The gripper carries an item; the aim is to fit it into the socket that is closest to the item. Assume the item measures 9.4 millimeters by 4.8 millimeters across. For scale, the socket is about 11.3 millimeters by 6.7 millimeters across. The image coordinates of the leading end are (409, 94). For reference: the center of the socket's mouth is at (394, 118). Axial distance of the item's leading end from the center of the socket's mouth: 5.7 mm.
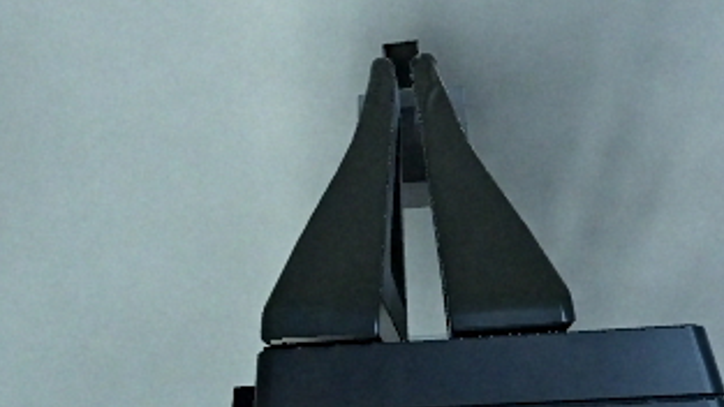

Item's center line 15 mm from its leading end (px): (403, 63)
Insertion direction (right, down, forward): [0.14, 0.55, 0.82]
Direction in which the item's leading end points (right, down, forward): [0.13, 0.56, 0.82]
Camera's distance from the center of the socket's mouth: 16.4 cm
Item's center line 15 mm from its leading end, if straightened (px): (403, 63)
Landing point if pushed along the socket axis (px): (411, 104)
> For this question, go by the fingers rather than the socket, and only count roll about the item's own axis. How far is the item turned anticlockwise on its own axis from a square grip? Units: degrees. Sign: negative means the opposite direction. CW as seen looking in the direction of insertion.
1.6
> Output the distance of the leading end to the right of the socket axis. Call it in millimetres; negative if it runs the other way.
5.5
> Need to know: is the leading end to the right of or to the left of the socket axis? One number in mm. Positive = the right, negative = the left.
5.5
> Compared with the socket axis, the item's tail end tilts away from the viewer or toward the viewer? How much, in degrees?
0.4° away
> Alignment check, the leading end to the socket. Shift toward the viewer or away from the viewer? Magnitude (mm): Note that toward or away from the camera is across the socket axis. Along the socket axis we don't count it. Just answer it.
3.2 mm toward
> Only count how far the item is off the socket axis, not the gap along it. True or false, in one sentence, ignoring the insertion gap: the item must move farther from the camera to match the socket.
False, it must not move farther from the camera.
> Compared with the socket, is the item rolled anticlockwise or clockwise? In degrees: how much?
2.2° anticlockwise
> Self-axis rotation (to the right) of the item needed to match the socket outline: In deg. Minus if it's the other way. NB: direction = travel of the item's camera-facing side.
-2.2
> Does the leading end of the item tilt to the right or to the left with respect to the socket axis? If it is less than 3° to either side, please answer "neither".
neither
